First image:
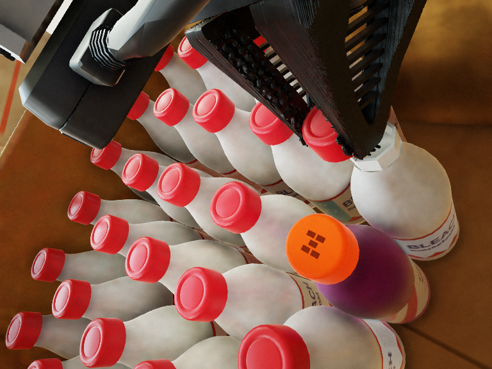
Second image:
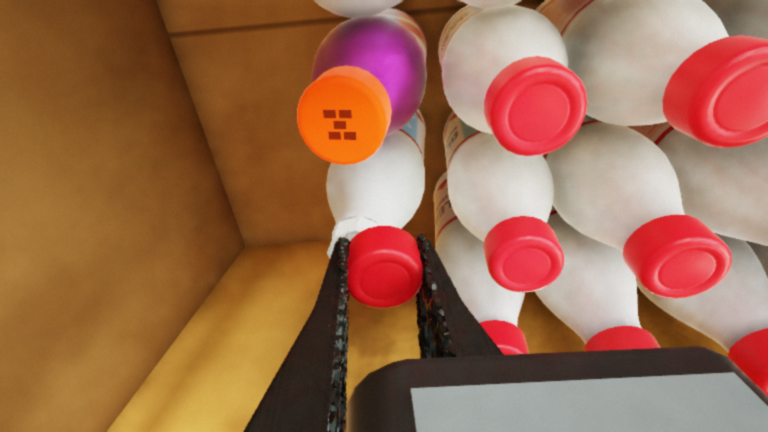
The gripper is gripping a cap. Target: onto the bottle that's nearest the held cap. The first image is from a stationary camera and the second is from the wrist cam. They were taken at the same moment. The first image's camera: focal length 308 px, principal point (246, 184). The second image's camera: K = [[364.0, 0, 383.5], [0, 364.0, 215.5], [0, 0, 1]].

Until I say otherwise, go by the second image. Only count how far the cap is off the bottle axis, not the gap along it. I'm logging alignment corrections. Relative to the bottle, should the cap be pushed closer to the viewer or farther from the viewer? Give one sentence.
It should be pushed farther from the viewer.
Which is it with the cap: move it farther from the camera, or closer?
Move it farther from the camera, 5 mm.
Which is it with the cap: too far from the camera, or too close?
Too close to the camera, 5 mm.
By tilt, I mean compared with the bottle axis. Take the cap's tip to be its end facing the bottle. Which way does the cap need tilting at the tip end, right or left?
Right
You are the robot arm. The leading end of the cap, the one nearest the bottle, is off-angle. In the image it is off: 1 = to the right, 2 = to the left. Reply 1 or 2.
2
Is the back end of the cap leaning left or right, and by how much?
Right, 10°
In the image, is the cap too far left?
No
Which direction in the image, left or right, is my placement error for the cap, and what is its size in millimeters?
Right, 10 mm
